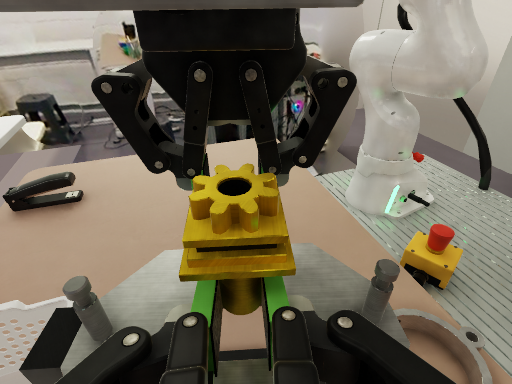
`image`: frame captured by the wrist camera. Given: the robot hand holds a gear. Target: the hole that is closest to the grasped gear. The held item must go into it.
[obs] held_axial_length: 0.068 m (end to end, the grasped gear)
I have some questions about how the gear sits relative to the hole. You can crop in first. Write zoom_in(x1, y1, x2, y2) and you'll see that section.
zoom_in(20, 74, 330, 384)
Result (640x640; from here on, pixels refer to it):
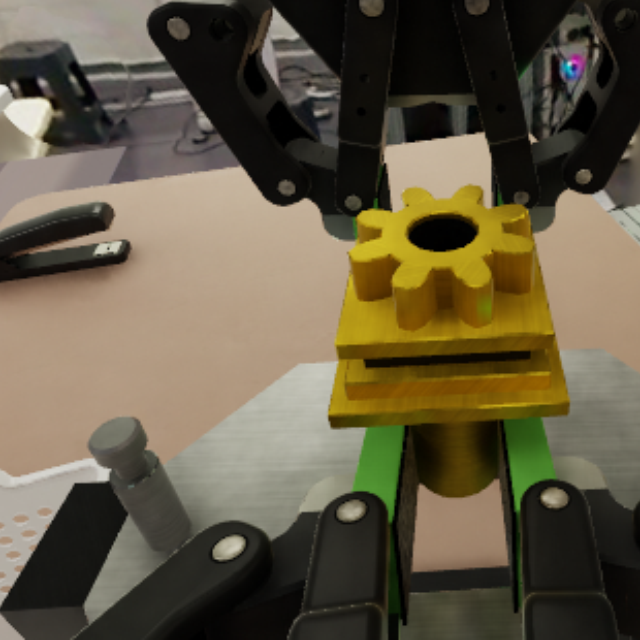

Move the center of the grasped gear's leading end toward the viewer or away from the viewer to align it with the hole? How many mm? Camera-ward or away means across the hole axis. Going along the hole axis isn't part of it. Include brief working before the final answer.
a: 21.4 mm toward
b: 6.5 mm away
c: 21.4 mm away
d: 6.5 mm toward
Bottom at (458, 457), hole at (452, 513)
Gap along the axis ≈ 13.3 mm
Pushed straight in, it lands at (460, 489)
Its miss has a component of 23.3 px away from the viewer
Scale that way ≈ 3.59 px/mm
Offset = 23.3 / 3.59 = 6.5 mm
Answer: d

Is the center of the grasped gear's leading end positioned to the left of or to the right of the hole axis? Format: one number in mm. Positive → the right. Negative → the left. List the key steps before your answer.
Bottom at (458, 457), hole at (452, 513)
Gap along the axis ≈ 13.3 mm
Pushed straight in, it lands at (460, 489)
Its miss has a component of 10.0 px to the right
Scale that way ≈ 3.94 px/mm
Offset = 10.0 / 3.94 = 2.5 mm
Answer: 2.5

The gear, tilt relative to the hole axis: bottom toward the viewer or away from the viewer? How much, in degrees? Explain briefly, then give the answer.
If it were straight, the gear would be seen about 37° from end-on
It's seen about 34° from end-on
Its top leans 37 - 34 = 3° toward the viewer, so its bottom points away from the viewer
Answer: 3° away
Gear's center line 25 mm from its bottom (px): (453, 389)
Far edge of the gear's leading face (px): (454, 420)
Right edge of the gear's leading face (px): (502, 452)
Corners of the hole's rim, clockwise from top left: (385, 455), (517, 448), (533, 584), (370, 595)
